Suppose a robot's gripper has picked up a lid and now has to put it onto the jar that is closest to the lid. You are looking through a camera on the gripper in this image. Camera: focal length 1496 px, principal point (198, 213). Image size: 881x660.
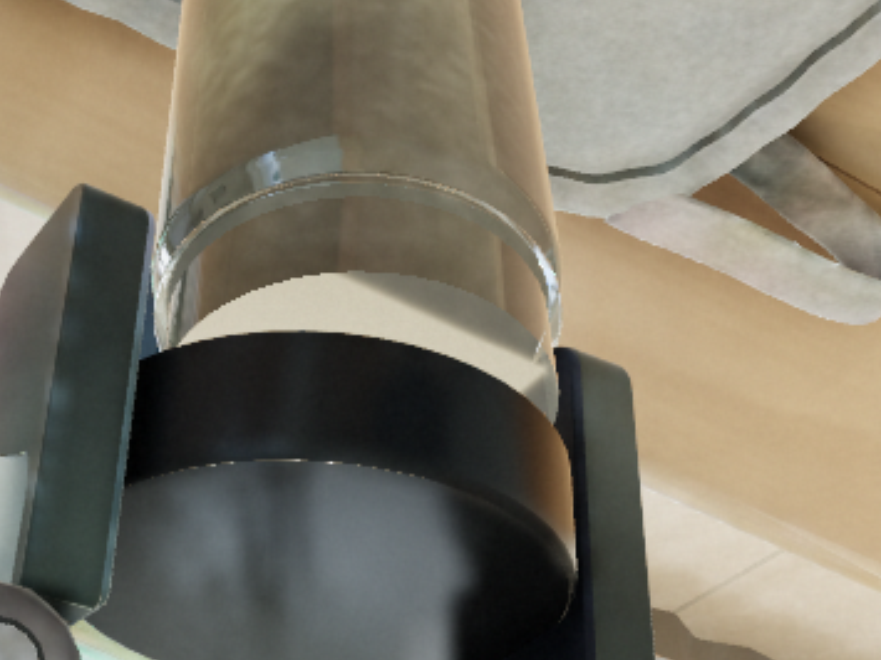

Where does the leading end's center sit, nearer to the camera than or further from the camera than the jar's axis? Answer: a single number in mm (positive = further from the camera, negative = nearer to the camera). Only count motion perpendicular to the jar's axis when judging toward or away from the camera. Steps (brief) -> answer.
Leading end at (312, 474), jar at (357, 408)
Gap along the axis ≈ 7.9 mm
Pushed straight on, it lands at (312, 402)
Its miss has a component of 5.3 px nearer to the camera
Scale that way ≈ 6.99 px/mm
Offset = 5.3 / 6.99 = 0.8 mm
=> -0.8
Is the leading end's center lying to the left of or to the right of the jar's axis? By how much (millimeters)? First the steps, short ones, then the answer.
Leading end at (312, 474), jar at (357, 408)
Gap along the axis ≈ 7.9 mm
Pushed straight on, it lands at (312, 402)
Its miss has a component of 44.6 px to the left
Scale that way ≈ 11.15 px/mm
Offset = 44.6 / 11.15 = 4.0 mm
=> left, 4.0 mm
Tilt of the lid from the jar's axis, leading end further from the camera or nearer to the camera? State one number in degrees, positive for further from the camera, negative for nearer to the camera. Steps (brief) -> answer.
Leading end at (312, 474)
10 mm back along its center line: (307, 581)
If it were straight, that would be at (311, 575)
The difference has a component of 6.9 px further from the camera
At about 6.72 px/mm, that's 6.9 / 6.72 = 1.0 mm
Its tail end leans asin(1.0 / 10) = 6° that way, so its leading end points nearer to the camera
=> -6
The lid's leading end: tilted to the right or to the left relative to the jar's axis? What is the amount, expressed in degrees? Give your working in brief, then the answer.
Leading end at (312, 474)
10 mm back along its center line: (307, 581)
If it were straight, that would be at (311, 575)
The difference has a component of 3.6 px to the left
At about 12.27 px/mm, that's 3.6 / 12.27 = 0.3 mm
Its tail end leans asin(0.3 / 10) = 2° that way, so its leading end points to the right
=> right, 2 degrees
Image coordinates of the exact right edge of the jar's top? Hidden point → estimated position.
(559, 409)
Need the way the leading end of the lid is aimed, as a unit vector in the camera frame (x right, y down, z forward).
[0.08, -0.77, 0.64]
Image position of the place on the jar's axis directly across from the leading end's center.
(358, 480)
